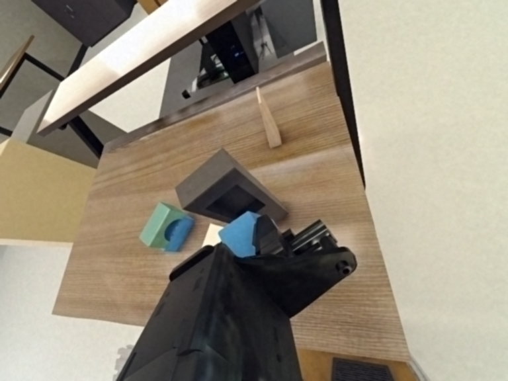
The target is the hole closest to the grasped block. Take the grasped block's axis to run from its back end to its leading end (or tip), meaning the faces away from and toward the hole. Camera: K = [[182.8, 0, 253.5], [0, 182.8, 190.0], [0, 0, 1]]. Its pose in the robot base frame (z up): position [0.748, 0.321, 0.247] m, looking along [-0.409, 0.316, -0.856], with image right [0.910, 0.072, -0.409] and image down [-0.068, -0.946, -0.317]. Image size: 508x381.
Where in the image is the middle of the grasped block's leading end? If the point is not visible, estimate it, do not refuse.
[248, 224]
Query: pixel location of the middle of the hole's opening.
[239, 206]
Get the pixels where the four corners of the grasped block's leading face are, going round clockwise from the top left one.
[216, 232], [248, 209], [272, 218], [249, 234]
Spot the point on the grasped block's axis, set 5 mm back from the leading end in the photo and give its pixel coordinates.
[251, 229]
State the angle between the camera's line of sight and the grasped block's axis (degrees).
75°
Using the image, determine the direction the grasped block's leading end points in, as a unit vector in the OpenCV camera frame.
[-0.48, -0.78, 0.40]
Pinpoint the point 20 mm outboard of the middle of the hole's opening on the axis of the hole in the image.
[249, 224]
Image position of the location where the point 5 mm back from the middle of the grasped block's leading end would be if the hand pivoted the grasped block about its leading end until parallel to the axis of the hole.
[251, 229]
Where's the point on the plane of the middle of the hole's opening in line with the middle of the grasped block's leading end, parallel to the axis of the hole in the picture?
[239, 207]
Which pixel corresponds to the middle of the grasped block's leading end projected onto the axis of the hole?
[249, 224]
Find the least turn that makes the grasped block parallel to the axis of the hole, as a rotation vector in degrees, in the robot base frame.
[-5, -3, 2]
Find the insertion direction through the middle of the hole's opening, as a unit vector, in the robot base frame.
[-0.58, 0.82, 0.00]
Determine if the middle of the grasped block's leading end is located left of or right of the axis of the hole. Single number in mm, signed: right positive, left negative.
-1
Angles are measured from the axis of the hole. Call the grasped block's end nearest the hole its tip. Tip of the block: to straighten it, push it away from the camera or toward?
Away
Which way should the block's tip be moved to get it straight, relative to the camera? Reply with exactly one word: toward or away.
away
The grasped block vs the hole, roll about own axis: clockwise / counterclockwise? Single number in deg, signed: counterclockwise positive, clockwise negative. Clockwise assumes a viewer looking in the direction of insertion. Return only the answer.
0
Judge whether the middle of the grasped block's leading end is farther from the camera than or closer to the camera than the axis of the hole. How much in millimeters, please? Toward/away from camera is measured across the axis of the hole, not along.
0 mm
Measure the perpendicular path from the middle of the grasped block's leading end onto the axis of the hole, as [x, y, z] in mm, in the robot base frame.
[0.5, 0.4, -0.1]
